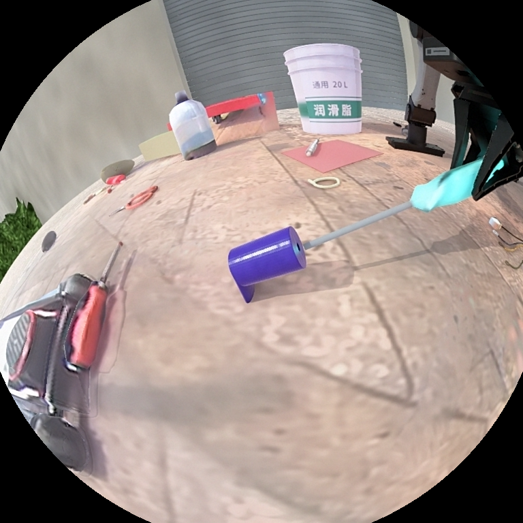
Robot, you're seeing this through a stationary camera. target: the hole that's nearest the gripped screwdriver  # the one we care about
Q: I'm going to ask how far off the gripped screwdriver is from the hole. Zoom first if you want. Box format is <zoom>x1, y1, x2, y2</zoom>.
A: <zoom>280, 190, 380, 290</zoom>
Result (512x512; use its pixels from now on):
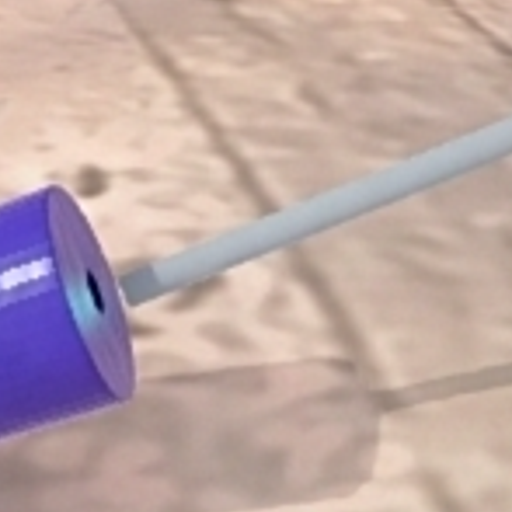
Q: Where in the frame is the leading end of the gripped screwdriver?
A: (124, 292)
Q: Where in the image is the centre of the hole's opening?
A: (94, 291)
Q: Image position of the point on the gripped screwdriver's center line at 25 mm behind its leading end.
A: (278, 230)
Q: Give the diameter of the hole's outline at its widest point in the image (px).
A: 48
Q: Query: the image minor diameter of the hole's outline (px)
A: 10
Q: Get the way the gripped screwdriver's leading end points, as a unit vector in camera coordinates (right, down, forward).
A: [-0.88, 0.36, 0.33]
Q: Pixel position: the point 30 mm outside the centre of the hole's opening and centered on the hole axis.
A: (292, 224)
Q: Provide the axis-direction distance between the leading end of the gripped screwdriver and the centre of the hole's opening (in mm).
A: 2.8
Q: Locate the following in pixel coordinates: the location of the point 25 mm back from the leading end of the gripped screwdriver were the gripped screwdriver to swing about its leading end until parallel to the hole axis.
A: (282, 239)
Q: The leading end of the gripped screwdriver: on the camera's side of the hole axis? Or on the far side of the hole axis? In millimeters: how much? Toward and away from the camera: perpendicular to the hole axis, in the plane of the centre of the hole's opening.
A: Unclear from this view: somewhere between 3.0 mm to the camera's side and 8.0 mm to the far side. A closer look or another angle would help.
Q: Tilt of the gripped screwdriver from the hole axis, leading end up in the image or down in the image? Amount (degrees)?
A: 3 deg down
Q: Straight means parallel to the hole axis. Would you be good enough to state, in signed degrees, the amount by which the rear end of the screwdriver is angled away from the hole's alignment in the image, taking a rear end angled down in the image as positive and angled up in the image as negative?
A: -3°
